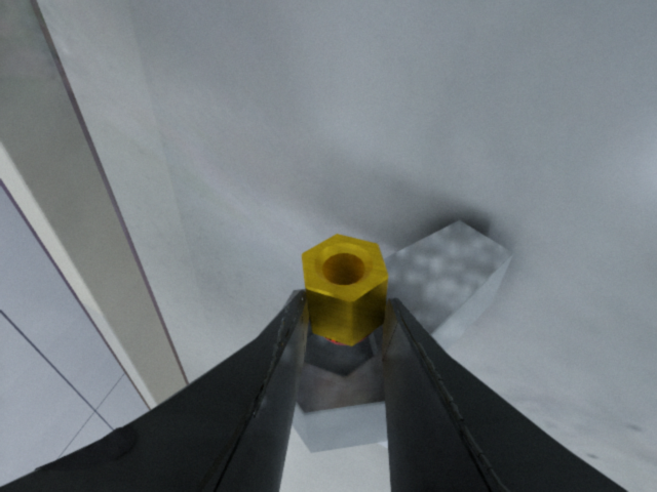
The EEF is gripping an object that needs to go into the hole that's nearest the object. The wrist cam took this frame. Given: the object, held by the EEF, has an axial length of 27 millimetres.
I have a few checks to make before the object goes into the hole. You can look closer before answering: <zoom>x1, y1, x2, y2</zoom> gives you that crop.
<zoom>270, 240, 470, 440</zoom>
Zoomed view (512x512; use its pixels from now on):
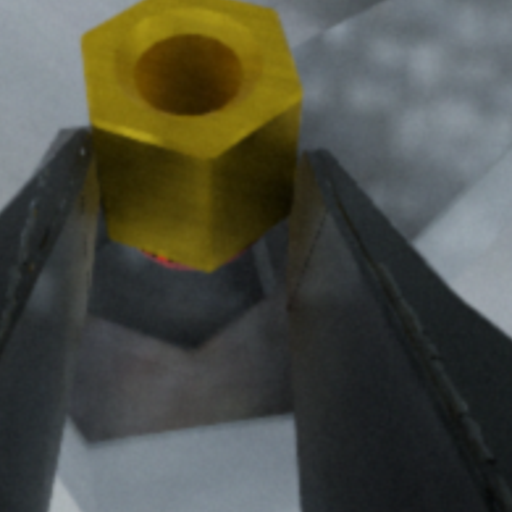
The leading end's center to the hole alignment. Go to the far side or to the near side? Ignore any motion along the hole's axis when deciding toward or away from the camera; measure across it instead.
Near side
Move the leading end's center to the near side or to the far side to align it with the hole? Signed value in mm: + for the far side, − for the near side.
-1.9
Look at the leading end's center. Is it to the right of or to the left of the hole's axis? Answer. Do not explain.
Right
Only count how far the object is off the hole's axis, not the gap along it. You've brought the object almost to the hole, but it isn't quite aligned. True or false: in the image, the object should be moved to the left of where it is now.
True
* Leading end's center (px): [192, 206]
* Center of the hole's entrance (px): [173, 251]
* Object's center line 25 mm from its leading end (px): [188, 73]
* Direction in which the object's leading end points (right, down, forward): [0.05, 0.71, 0.71]
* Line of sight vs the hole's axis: 32 degrees
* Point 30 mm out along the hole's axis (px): [170, 99]
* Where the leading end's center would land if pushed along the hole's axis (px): [192, 239]
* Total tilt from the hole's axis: 1 degree
